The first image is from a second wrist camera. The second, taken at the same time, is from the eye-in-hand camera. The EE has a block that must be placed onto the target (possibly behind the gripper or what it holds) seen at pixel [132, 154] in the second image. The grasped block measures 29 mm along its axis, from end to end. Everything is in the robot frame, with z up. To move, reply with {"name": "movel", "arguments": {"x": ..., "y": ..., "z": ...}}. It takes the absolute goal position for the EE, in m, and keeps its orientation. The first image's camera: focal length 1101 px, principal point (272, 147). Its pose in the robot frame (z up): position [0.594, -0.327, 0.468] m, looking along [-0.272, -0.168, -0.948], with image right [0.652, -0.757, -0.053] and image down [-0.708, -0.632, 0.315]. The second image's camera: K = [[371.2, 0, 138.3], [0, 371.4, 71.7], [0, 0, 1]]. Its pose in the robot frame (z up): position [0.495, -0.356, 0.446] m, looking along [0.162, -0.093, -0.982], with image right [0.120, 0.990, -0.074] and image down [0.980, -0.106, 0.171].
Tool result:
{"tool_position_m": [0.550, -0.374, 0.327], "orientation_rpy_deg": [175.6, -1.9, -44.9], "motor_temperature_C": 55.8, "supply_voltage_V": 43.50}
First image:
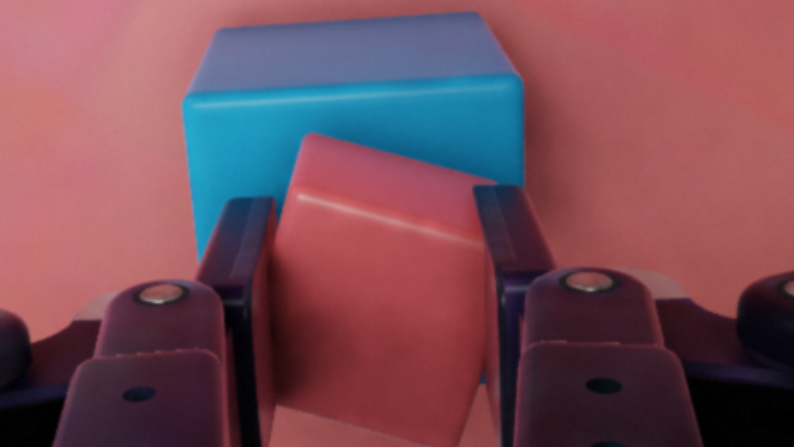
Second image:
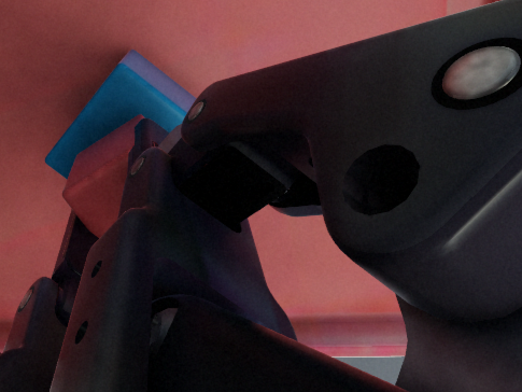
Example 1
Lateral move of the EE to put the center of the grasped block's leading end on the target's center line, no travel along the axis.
{"name": "movel", "arguments": {"x": 0.547, "y": -0.373, "z": 0.327}}
